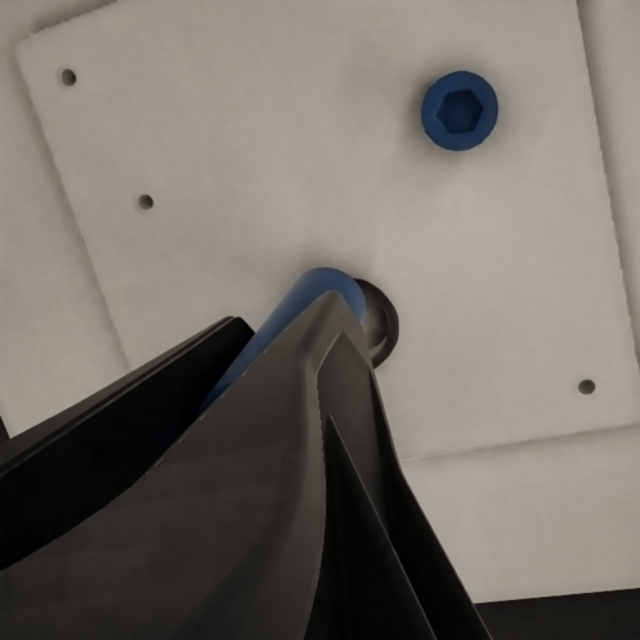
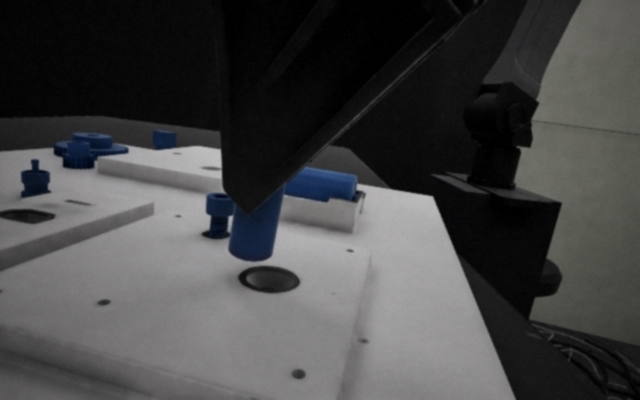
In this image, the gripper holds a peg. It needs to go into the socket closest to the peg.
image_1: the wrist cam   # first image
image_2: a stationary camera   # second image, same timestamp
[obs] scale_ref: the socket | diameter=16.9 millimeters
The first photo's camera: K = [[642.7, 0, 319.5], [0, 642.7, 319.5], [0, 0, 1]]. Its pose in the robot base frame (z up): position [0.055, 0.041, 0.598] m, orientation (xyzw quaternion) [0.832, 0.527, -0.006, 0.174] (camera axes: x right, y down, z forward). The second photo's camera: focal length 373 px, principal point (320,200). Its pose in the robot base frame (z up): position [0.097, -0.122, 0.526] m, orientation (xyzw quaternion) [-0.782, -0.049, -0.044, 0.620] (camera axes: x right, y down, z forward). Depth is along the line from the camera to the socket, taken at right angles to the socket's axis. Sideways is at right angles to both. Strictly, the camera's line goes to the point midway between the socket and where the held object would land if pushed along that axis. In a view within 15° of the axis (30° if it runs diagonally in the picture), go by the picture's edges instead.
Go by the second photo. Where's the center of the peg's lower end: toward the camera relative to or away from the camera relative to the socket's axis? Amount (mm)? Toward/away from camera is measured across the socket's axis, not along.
away, 1.7 mm

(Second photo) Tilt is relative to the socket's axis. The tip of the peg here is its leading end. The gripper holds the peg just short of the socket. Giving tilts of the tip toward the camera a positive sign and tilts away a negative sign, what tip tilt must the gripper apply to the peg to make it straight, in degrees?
+4.5°

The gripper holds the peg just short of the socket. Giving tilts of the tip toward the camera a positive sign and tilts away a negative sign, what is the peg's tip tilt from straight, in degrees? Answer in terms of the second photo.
-4.5°

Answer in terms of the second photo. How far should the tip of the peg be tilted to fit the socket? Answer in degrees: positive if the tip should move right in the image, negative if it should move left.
+3.6°
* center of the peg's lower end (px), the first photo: (327,304)
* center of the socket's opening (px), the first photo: (349,326)
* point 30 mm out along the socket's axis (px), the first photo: (323,377)
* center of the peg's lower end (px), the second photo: (250,251)
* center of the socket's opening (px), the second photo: (269,278)
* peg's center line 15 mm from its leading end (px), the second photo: (256,213)
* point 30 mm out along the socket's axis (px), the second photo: (278,199)
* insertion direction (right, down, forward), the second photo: [-0.13, 0.97, 0.23]
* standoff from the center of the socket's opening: 9.2 mm
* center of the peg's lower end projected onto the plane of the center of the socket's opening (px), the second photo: (248,274)
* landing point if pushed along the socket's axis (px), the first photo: (335,293)
